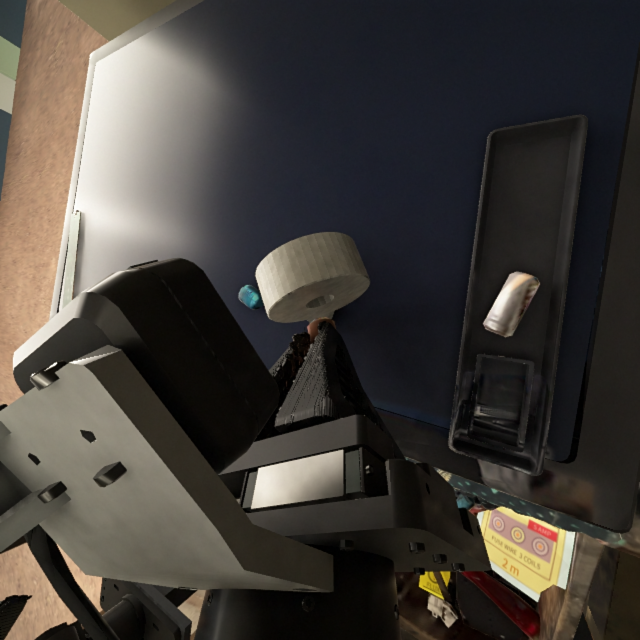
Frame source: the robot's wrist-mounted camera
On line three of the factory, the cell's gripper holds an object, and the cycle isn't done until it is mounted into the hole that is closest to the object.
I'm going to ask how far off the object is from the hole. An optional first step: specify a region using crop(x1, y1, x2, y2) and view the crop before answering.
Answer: crop(270, 260, 370, 360)
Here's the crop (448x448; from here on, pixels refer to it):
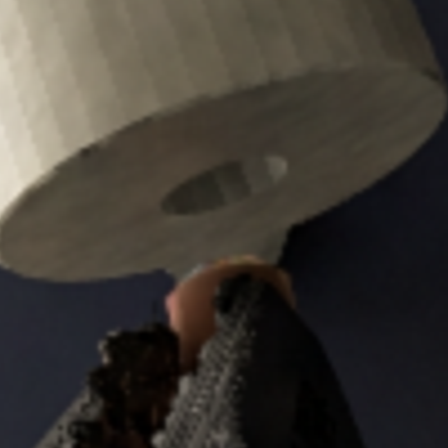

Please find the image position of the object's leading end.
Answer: [224, 274]

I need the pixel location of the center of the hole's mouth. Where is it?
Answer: [224, 186]

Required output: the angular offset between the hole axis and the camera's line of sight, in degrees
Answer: 72

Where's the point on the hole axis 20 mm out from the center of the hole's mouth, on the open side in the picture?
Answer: [275, 328]

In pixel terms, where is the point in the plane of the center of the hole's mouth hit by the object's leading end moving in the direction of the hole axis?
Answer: [200, 205]

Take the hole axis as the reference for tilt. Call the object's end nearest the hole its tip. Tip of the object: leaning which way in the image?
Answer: Right

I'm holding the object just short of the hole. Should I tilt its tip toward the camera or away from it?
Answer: Toward the camera.

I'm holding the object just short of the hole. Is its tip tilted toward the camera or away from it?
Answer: Away from the camera.

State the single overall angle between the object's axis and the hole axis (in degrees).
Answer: 11
